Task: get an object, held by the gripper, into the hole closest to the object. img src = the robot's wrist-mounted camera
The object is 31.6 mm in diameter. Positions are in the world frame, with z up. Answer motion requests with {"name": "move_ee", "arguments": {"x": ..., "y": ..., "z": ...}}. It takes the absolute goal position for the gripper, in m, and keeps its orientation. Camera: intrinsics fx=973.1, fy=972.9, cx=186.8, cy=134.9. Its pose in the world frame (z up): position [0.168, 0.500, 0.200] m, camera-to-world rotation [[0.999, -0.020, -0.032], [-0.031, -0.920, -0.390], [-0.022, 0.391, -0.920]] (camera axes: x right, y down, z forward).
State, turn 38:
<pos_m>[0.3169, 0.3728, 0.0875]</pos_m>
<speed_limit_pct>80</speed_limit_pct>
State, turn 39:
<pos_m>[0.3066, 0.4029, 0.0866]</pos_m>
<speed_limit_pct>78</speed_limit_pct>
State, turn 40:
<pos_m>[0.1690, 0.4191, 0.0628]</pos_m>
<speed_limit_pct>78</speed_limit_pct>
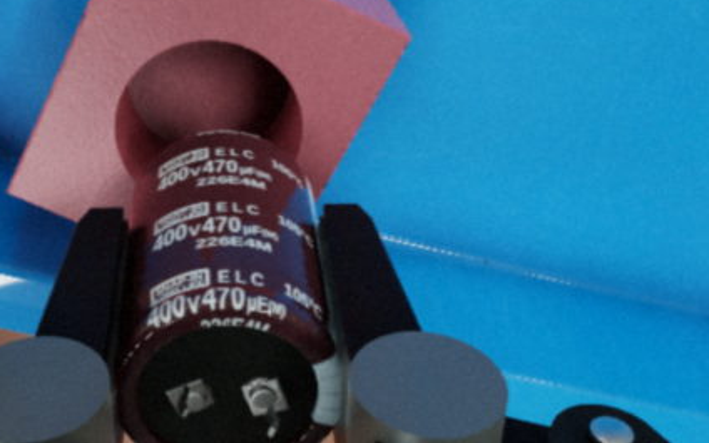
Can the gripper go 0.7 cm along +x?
{"name": "move_ee", "arguments": {"x": 0.1760, "y": 0.4191, "z": 0.0628}}
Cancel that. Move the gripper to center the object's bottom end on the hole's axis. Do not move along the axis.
{"name": "move_ee", "arguments": {"x": 0.1669, "y": 0.4322, "z": 0.0628}}
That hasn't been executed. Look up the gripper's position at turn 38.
[0.3169, 0.3728, 0.0875]
